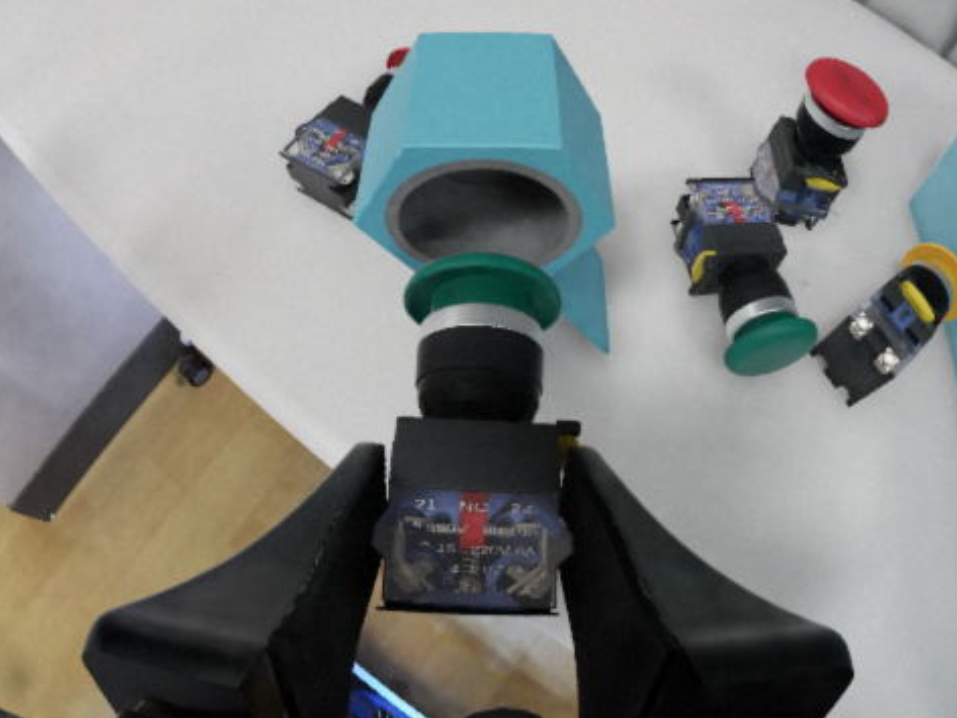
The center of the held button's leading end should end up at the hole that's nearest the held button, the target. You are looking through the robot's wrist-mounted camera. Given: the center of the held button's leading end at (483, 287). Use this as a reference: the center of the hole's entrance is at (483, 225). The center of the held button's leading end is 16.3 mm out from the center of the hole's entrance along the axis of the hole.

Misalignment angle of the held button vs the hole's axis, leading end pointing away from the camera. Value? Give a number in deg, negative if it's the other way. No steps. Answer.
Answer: 1

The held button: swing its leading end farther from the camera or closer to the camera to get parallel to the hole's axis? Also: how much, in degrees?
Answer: closer, 1°

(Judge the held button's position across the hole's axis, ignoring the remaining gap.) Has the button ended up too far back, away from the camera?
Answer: Yes

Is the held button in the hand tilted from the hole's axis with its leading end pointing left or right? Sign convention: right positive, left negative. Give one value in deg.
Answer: 1

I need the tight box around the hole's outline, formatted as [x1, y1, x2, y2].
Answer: [397, 168, 569, 270]

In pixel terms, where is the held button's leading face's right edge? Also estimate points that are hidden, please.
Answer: (554, 291)

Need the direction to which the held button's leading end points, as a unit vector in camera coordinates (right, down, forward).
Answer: [0.05, -0.90, 0.43]

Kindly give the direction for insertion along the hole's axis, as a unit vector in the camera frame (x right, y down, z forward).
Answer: [0.03, -0.91, 0.41]

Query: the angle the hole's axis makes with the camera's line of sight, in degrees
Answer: 54°

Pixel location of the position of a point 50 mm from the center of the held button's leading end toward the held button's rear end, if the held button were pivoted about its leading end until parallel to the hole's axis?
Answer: (477, 492)

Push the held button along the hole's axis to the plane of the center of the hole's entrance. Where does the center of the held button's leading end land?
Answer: (484, 233)

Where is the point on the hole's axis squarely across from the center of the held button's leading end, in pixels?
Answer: (481, 280)
